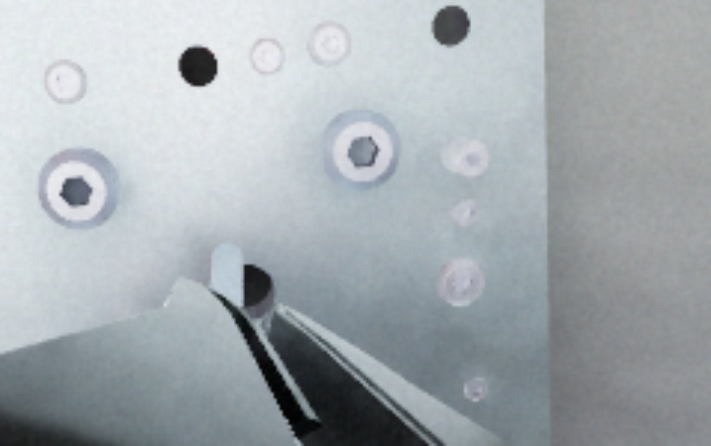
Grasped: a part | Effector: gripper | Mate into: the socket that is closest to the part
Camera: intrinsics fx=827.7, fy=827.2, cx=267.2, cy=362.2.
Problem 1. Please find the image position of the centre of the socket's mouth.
(246, 293)
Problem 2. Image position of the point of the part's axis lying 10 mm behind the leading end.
(226, 288)
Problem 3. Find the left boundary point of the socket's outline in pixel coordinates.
(216, 293)
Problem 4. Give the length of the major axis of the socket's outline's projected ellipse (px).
59 px
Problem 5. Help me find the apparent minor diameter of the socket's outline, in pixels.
57 px
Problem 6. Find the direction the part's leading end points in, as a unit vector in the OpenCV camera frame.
[-0.02, -0.63, 0.78]
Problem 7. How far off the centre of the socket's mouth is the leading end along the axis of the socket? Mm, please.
Unclear from nearly end-on: roughly 0 to 8 mm. A side view would help.
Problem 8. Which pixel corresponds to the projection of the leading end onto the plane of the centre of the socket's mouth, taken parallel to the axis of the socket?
(227, 250)
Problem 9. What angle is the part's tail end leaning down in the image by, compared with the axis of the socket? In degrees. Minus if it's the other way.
20
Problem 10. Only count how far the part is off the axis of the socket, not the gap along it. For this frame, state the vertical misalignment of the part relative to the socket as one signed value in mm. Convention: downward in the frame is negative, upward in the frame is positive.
+7.4 mm
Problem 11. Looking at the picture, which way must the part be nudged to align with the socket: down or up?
Down
